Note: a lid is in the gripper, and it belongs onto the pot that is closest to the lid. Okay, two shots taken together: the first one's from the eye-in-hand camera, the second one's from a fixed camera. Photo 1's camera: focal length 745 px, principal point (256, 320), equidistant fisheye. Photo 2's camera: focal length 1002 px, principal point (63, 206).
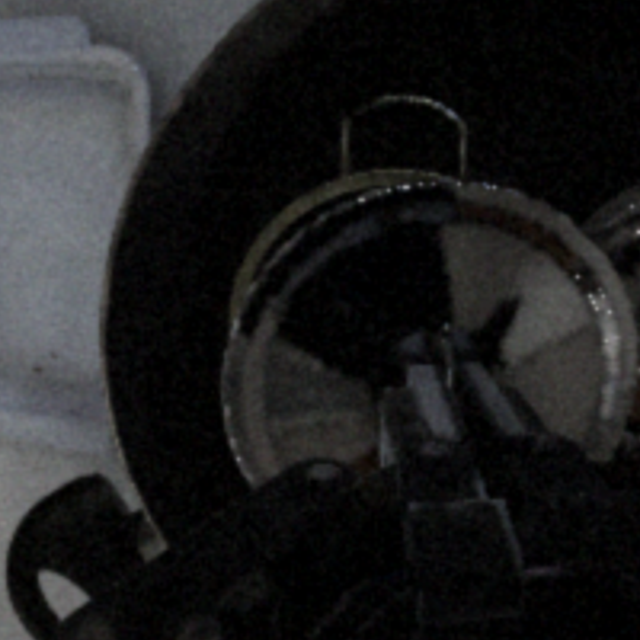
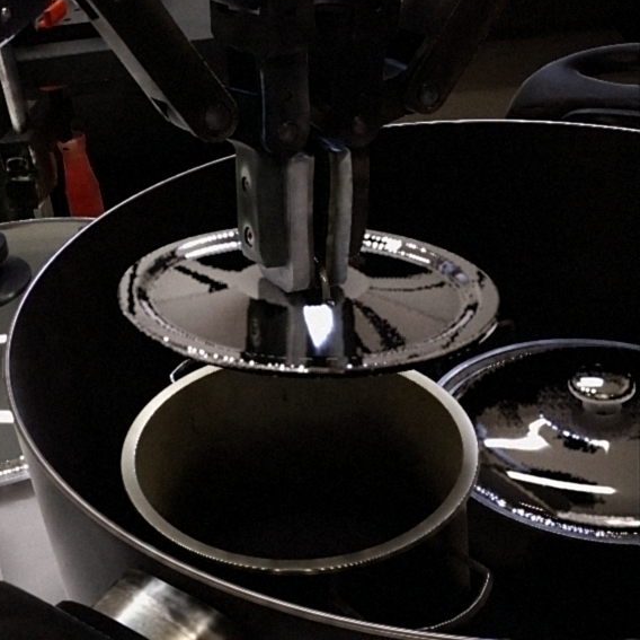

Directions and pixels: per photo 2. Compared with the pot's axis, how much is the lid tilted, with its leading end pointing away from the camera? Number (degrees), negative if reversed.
-7

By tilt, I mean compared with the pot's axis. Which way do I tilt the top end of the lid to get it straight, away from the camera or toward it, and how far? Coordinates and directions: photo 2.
Toward the camera, 7 degrees

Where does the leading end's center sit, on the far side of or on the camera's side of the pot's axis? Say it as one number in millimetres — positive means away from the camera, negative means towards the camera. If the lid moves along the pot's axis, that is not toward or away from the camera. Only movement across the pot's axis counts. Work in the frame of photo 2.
9.6

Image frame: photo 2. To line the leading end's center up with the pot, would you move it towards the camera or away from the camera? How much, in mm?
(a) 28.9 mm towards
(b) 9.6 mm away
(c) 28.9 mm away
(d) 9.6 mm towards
d

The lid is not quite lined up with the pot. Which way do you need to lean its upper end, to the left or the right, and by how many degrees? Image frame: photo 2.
To the left, 6°

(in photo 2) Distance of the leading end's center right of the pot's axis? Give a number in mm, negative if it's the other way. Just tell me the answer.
7.4

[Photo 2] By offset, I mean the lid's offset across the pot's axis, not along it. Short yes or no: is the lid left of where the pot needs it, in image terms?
No
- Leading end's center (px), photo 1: (437, 392)
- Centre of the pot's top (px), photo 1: (395, 338)
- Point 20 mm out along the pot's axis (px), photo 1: (394, 370)
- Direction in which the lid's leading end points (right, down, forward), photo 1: [0.05, -0.34, 0.94]
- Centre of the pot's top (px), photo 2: (291, 441)
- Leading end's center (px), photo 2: (301, 294)
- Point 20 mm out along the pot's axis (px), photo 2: (284, 382)
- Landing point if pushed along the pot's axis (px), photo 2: (315, 419)
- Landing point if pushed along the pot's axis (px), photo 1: (433, 321)

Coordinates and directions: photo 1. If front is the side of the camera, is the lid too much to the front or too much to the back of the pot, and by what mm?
Too much to the front, 5.4 mm.

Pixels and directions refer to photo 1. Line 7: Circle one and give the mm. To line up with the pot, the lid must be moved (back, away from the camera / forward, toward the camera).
Back, away from the camera, 5.4 mm
